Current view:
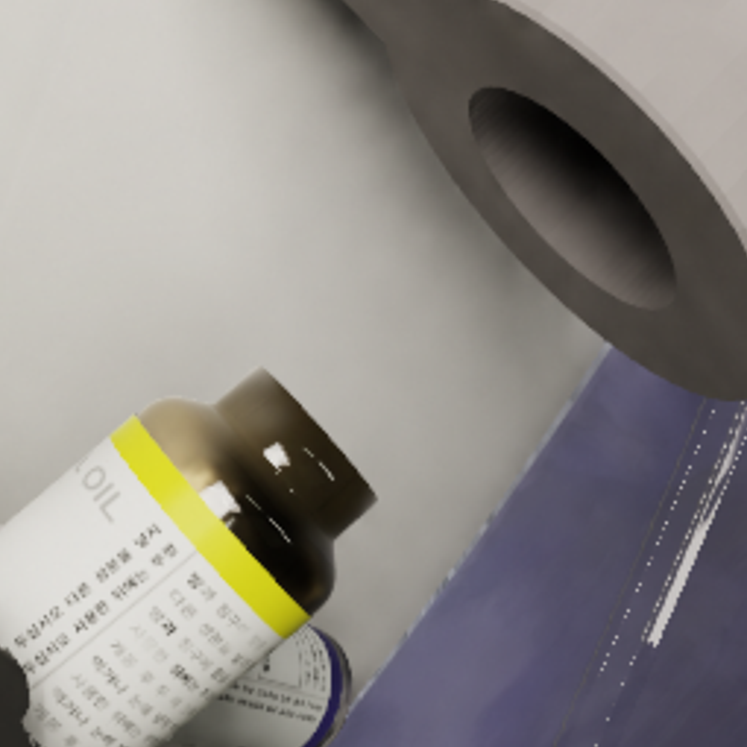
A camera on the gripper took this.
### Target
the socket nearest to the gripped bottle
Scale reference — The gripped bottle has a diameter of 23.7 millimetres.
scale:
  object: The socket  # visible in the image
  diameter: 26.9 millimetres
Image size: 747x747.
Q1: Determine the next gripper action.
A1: Shift the gripped bottle 2 mm further from the camera. Then guide it straight in.
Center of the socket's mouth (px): (569, 200)
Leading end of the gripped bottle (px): (317, 433)
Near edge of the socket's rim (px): (609, 162)
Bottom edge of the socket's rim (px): (665, 307)
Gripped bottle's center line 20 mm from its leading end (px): (144, 582)
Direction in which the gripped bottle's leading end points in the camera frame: [0.76, -0.65, 0.03]
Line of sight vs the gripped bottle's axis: 86°
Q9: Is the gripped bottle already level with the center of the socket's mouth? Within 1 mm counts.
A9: No
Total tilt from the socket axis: 1°
